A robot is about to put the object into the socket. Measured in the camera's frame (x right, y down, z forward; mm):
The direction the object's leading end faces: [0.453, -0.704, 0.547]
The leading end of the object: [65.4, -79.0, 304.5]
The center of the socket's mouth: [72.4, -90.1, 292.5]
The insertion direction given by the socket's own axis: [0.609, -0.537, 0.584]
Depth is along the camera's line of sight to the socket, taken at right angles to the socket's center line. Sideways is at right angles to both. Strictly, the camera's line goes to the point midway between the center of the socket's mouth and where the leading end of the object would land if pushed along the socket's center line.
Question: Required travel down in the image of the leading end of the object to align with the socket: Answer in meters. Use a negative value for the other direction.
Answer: -0.0054
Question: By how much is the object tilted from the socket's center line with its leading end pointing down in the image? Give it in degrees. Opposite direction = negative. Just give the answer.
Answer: -13
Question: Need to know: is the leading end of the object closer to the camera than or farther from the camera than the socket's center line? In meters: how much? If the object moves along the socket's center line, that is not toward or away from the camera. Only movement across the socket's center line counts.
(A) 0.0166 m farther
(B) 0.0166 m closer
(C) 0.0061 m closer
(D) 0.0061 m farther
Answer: A
